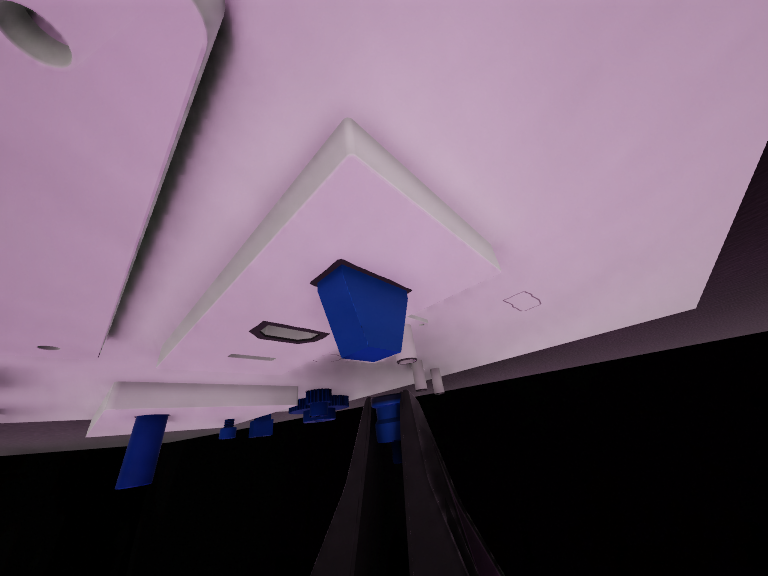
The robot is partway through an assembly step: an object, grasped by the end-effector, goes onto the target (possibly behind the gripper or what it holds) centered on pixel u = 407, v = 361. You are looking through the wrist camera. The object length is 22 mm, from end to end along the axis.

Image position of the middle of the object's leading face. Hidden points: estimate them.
[388, 395]

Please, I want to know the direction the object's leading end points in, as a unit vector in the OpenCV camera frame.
[-0.15, -0.89, 0.43]

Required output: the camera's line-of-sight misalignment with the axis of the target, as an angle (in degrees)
77.5

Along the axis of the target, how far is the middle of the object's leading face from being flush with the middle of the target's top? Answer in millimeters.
11.5 mm

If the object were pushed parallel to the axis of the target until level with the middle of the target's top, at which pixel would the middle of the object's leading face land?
[384, 364]

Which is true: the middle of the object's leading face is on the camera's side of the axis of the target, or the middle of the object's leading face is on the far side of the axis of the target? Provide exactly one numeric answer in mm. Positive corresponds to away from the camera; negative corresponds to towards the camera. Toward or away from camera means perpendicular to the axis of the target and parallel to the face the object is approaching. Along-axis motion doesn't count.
-0.7
